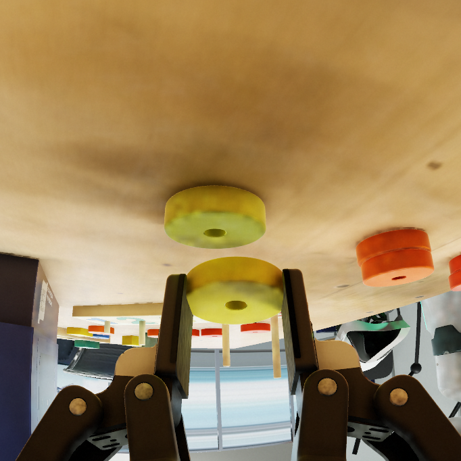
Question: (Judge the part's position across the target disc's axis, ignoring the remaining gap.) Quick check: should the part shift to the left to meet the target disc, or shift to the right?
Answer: It should shift to the left.
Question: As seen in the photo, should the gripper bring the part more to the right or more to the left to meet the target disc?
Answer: It should bring it more to the left.
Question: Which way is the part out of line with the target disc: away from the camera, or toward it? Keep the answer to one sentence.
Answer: It is out of line away from the camera.
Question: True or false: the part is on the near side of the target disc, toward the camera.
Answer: False
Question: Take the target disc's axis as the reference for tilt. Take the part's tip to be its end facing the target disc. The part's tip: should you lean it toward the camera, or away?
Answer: toward
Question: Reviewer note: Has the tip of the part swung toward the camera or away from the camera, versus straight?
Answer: The tip has swung 15° away from the camera.
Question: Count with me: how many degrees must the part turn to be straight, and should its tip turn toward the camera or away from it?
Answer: 15 degrees, toward the camera.
